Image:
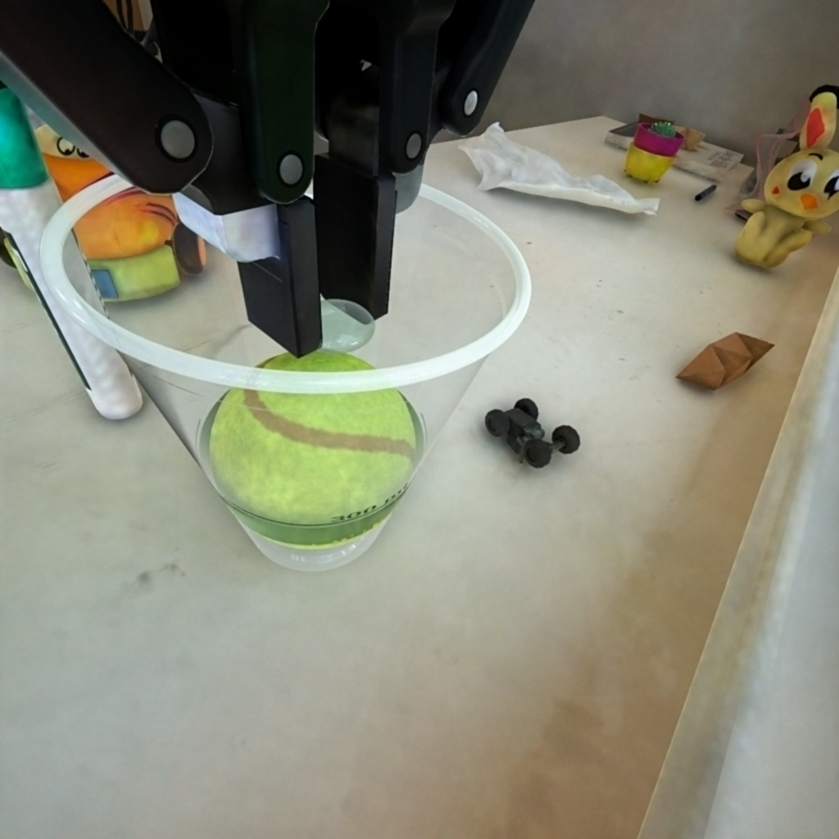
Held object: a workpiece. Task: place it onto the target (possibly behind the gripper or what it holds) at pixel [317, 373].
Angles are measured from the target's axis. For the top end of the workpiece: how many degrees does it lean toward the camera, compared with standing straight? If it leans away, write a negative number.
-3°
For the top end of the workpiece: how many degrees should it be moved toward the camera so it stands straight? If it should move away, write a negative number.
+3°
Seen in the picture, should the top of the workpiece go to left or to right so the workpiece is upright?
right
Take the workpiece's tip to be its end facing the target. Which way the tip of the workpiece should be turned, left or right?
It should be turned to the left.
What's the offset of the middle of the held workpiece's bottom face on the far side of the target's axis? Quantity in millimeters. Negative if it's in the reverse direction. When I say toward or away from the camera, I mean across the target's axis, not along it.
+3.6
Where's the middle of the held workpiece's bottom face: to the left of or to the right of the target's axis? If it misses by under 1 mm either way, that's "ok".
right
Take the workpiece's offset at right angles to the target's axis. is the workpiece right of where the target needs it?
yes
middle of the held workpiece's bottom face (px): [336, 335]
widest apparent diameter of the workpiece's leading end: 75 px
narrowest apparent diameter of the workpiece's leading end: 42 px
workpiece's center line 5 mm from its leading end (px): [335, 319]
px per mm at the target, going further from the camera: 2.4
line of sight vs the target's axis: 49°
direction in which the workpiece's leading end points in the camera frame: [-0.08, 0.71, 0.70]
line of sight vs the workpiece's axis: 56°
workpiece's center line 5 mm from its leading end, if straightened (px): [336, 319]
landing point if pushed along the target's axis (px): [335, 365]
